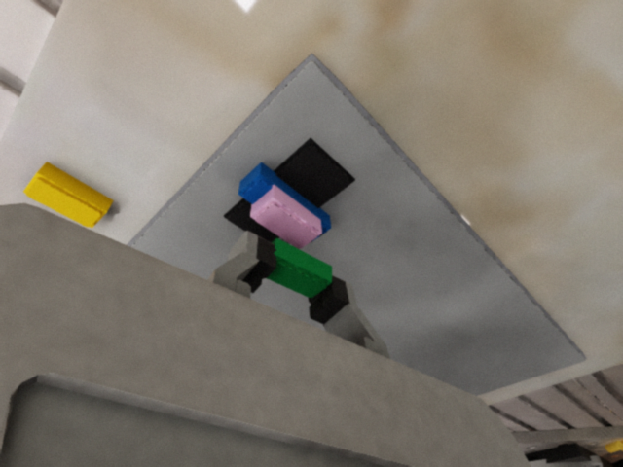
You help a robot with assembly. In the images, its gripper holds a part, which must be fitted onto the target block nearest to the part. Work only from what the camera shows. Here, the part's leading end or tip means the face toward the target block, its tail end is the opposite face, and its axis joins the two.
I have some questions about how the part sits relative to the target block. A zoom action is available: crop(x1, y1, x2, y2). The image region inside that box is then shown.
crop(250, 170, 370, 290)
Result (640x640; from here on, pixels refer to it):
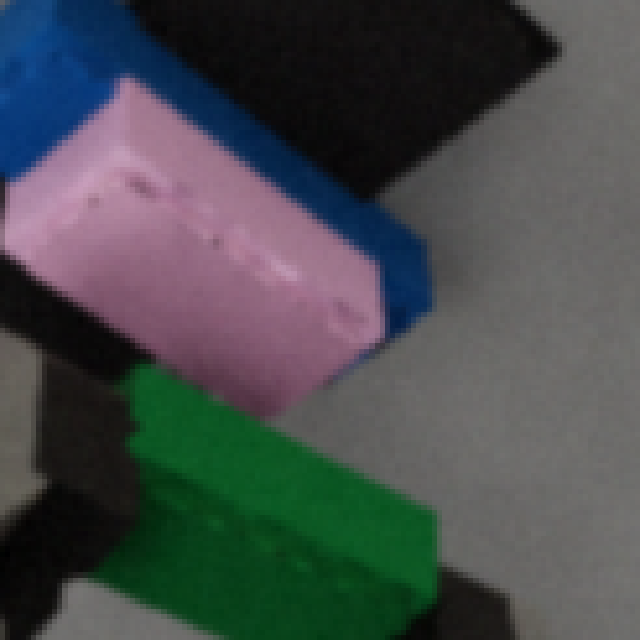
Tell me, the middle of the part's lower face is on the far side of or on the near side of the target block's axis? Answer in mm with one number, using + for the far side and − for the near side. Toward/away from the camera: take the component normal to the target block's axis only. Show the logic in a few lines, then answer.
Leading end at x=244, y=485, target block at x=198, y=310
Gap along the axis ≈ 8.6 mm
Pushed straight on, it lands at x=242, y=415
Its miss has a component of 105.4 px to the far side
Scale that way ≈ 7.84 px/mm
Offset = 105.4 / 7.84 = 13.4 mm
So: 13.4
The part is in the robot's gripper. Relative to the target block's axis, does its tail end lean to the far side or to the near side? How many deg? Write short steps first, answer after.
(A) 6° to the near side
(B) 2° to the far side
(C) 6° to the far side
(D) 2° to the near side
If it were straight, the part would be seen about 49° from end-on
It's seen about 51° from end-on
Its tail end leans 51 - 49 = 2° to the far side, so its leading end points to the near side
So: B
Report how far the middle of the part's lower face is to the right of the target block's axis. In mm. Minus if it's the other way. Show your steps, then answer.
Leading end at x=244, y=485, target block at x=198, y=310
Gap along the axis ≈ 8.6 mm
Pushed straight on, it lands at x=242, y=415
Its miss has a component of 43.9 px right
Scale that way ≈ 11.13 px/mm
Offset = 43.9 / 11.13 = 3.9 mm
So: 3.9
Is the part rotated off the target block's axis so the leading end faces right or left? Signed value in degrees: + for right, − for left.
5
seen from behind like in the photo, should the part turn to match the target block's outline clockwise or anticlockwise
clockwise
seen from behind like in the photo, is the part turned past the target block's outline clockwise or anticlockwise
anticlockwise
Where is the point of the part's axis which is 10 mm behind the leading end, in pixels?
x=234, y=576
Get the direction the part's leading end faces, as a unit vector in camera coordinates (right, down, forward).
[0.05, -0.73, 0.69]
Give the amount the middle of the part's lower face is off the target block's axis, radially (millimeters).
14.0 mm
